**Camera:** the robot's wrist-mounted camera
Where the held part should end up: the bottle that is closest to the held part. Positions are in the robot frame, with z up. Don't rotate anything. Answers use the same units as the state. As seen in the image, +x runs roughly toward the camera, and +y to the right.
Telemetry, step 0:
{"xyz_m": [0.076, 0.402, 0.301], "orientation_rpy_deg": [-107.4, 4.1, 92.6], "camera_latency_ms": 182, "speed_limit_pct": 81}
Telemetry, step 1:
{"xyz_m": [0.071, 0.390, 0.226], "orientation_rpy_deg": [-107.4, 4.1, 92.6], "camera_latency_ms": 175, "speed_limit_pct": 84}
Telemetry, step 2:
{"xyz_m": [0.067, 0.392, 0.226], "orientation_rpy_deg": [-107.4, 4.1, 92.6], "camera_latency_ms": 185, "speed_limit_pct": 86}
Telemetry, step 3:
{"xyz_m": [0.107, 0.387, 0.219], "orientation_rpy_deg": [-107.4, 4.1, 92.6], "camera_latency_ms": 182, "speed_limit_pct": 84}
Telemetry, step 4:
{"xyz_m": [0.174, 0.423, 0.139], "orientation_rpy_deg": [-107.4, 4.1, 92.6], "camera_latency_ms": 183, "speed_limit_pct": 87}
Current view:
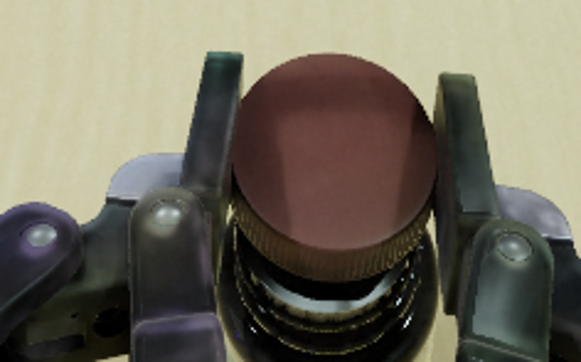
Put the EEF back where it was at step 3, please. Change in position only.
[-0.067, -0.036, 0.080]
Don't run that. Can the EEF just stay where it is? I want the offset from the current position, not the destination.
[0.000, 0.000, 0.000]
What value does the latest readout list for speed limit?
87%
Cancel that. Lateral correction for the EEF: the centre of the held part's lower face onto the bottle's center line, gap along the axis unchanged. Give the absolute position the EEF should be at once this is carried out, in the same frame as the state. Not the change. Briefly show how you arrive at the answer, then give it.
Now at [0.174, 0.423, 0.139]
Move by [0.007, 0.000, 0.000]
x: 0.174 + 0.007 = 0.181
y: 0.423 + 0.000 = 0.423
z: 0.139 + 0.000 = 0.139
Answer: [0.181, 0.423, 0.139]
